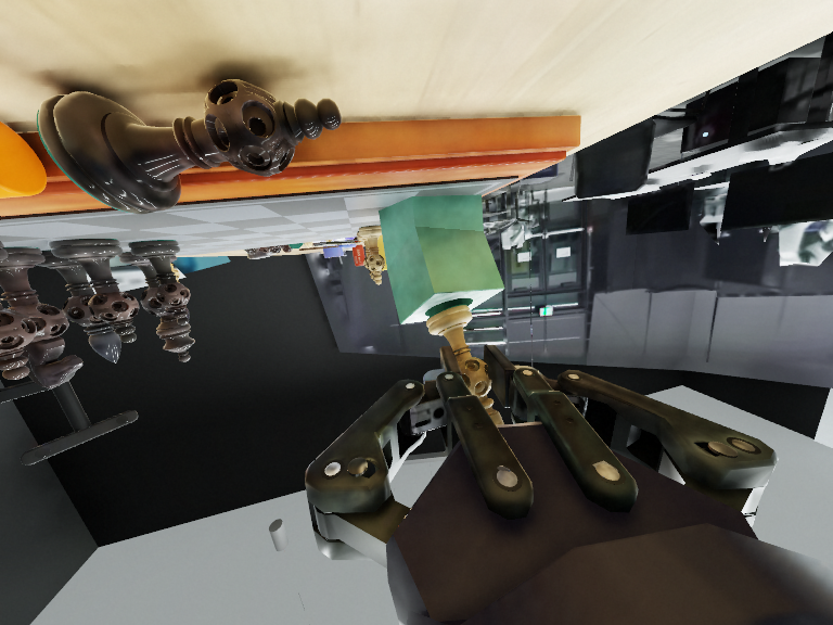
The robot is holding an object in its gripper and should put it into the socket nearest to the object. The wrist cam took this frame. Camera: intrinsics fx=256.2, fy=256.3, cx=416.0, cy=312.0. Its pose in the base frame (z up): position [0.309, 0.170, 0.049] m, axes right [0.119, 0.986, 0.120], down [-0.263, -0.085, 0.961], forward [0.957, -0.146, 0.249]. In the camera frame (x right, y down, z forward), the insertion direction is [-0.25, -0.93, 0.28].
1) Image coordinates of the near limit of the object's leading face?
(444, 308)

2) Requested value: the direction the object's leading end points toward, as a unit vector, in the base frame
[0.45, -0.28, -0.85]

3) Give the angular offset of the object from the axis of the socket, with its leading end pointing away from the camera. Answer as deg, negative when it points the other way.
-1.4

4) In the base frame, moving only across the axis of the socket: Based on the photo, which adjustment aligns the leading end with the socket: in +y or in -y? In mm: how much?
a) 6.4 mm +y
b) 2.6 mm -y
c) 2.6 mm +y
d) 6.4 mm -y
c

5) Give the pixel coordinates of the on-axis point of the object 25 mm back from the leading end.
(460, 349)

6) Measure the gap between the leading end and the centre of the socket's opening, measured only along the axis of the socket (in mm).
4.4

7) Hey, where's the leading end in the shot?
(446, 313)

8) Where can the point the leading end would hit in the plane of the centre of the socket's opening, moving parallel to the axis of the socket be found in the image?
(444, 307)

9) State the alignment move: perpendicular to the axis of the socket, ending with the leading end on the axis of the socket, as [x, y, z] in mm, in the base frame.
[4.5, 2.6, 1.9]

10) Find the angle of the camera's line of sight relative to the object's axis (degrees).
77.4

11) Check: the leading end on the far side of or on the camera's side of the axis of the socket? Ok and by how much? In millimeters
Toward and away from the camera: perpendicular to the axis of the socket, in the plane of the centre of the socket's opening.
Can't tell exactly from this view: probably between 15.0 mm to the camera's side and 2.0 mm to the camera's side. A closer look or another angle would help.

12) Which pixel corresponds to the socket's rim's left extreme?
(425, 315)

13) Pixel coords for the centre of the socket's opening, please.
(448, 308)

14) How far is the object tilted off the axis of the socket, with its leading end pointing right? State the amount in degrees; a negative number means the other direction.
-4.3

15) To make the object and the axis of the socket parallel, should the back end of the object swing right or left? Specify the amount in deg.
4.3° left
